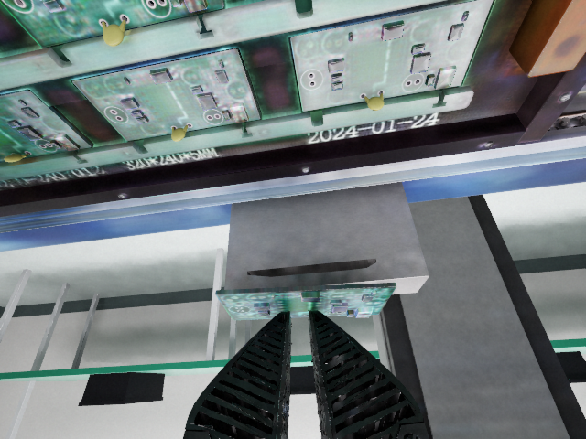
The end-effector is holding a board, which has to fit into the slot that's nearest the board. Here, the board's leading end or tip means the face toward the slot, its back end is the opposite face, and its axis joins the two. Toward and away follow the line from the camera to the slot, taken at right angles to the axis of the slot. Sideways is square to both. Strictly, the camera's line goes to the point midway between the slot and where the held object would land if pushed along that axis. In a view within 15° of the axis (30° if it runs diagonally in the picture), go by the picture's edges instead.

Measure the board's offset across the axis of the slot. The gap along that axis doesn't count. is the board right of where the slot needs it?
no

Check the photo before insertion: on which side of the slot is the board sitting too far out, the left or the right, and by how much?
The left, 11.6 mm

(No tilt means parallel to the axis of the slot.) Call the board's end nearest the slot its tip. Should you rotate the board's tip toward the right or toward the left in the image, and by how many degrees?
Toward the right, 9°

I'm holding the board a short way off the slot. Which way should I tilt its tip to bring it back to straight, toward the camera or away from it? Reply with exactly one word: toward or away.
away

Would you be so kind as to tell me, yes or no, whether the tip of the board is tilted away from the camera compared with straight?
No

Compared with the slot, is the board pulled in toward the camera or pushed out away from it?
Pulled in
